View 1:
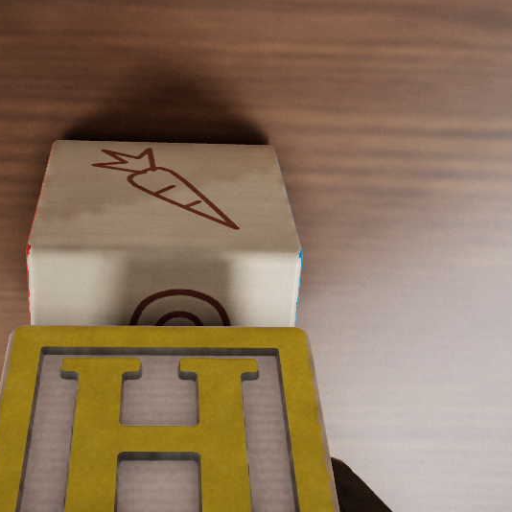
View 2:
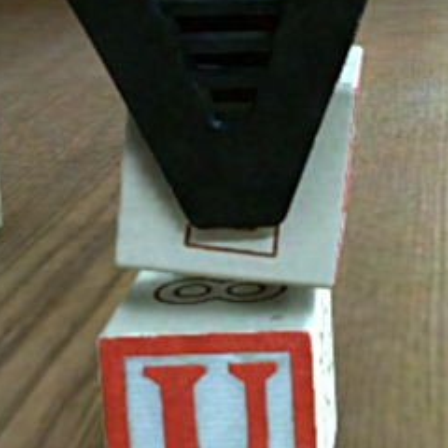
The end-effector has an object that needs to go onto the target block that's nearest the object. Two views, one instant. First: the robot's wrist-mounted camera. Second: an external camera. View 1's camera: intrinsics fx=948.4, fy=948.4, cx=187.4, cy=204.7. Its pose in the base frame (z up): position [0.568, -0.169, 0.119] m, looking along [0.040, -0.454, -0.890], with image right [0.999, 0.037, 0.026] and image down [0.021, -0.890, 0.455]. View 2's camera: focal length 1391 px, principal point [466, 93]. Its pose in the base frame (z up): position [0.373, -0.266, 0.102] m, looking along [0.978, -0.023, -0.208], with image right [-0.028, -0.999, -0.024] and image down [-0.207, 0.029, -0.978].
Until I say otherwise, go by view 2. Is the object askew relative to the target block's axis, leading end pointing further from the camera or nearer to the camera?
Further

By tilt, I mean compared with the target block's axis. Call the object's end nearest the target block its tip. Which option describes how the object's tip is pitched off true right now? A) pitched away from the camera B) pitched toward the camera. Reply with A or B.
A

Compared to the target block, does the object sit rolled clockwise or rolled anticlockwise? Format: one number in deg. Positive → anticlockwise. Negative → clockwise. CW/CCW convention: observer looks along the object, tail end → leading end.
+1

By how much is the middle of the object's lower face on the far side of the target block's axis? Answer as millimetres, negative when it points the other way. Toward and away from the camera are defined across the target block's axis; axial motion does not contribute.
-0.7

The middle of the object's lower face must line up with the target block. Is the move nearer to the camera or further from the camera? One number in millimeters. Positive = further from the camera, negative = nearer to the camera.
+0.7

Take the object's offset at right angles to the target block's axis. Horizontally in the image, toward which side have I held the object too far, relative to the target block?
The right.

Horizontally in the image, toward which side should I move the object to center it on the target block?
The left.

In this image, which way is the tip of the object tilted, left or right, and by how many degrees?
Left, 8 degrees

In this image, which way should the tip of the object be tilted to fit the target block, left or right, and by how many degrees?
Right, 8 degrees
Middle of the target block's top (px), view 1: [162, 363]
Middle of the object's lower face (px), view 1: [159, 425]
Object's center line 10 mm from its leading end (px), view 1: [158, 502]
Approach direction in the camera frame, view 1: [-0.03, -0.46, 0.89]
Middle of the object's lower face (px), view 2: [236, 247]
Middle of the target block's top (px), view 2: [220, 294]
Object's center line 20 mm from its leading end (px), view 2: [249, 115]
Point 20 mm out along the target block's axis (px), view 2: [211, 163]
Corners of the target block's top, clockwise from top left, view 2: [139, 263], [328, 257], [313, 328], [94, 335]
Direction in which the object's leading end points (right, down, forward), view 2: [-0.13, 0.97, 0.21]
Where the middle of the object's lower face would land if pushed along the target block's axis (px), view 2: [239, 293]
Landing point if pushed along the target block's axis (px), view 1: [159, 384]
